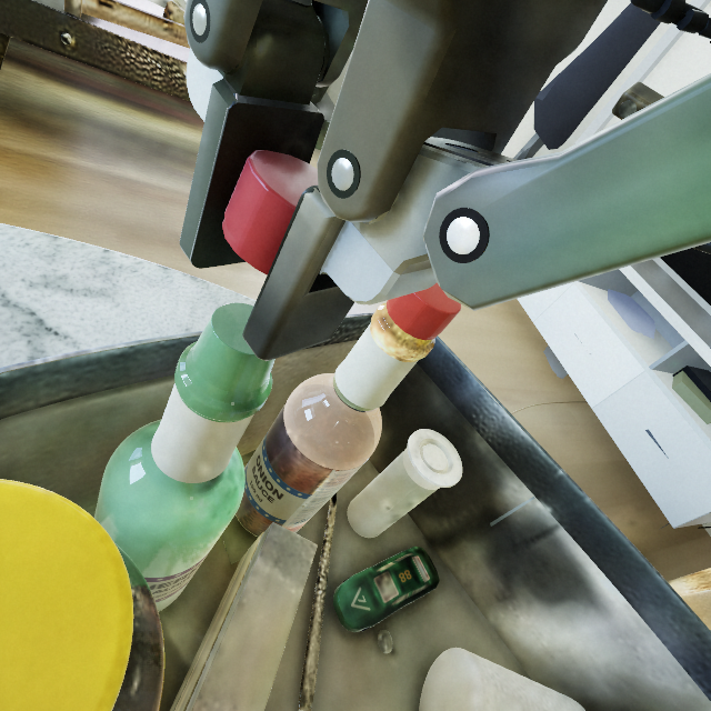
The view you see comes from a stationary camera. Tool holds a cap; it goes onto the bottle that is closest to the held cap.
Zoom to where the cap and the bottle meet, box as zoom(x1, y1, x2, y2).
zoom(100, 130, 370, 400)
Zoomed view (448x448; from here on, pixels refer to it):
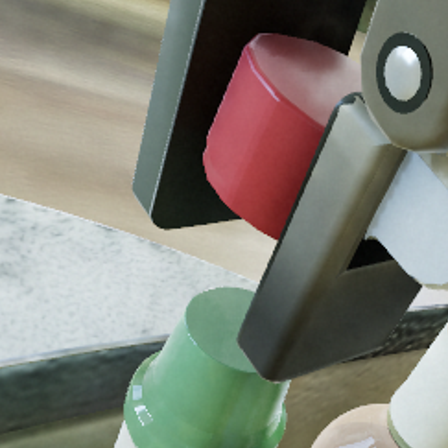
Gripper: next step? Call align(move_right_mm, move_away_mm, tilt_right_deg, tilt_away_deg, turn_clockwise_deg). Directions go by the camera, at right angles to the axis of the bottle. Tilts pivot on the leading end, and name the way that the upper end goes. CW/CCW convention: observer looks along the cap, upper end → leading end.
align(1.3, 1.4, -4, -2, 0)
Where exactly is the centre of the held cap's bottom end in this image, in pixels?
x=294, y=195
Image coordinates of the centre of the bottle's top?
x=245, y=328
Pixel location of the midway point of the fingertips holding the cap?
x=260, y=273
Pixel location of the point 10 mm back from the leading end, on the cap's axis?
x=329, y=128
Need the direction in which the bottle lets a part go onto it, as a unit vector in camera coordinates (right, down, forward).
[-0.46, 0.64, 0.62]
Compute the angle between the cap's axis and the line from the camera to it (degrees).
61
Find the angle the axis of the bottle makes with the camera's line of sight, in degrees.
48
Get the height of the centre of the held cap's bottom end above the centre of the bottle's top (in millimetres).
25.1
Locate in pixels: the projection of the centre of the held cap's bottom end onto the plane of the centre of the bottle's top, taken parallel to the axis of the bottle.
x=234, y=330
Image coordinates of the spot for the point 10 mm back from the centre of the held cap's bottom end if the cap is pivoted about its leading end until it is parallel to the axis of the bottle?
x=323, y=127
